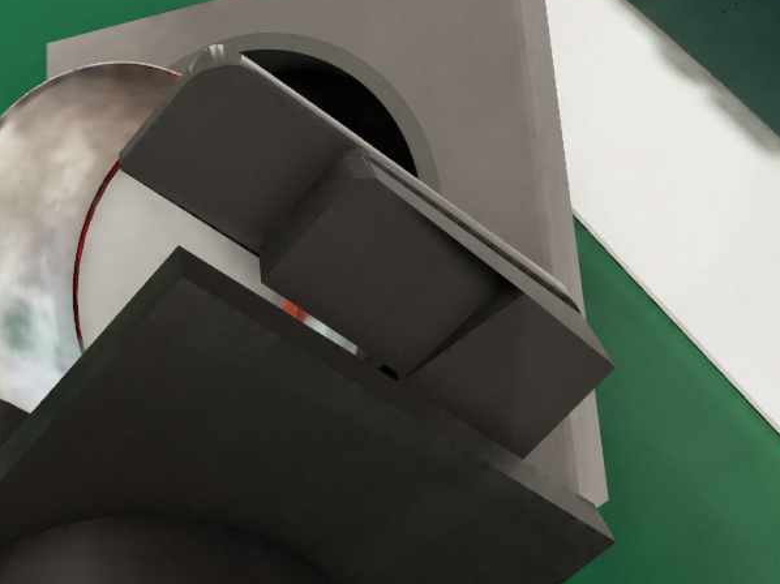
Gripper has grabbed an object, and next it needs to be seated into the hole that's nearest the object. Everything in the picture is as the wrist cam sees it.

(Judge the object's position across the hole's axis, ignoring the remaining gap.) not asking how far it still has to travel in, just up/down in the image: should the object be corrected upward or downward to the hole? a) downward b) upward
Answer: b
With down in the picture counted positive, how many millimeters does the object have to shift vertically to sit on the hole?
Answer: -15 mm
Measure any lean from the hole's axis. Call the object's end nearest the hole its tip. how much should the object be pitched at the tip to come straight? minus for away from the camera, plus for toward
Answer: -7°
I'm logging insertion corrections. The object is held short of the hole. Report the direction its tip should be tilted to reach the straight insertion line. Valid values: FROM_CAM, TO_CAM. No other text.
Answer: FROM_CAM
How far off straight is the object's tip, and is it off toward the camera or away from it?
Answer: 7°, toward the camera
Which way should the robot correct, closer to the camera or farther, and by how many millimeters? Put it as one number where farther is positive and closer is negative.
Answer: -3 mm
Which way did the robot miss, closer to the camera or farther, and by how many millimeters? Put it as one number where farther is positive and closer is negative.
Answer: +3 mm
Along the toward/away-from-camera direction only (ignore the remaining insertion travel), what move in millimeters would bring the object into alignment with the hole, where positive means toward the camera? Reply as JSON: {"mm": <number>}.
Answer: {"mm": 3}
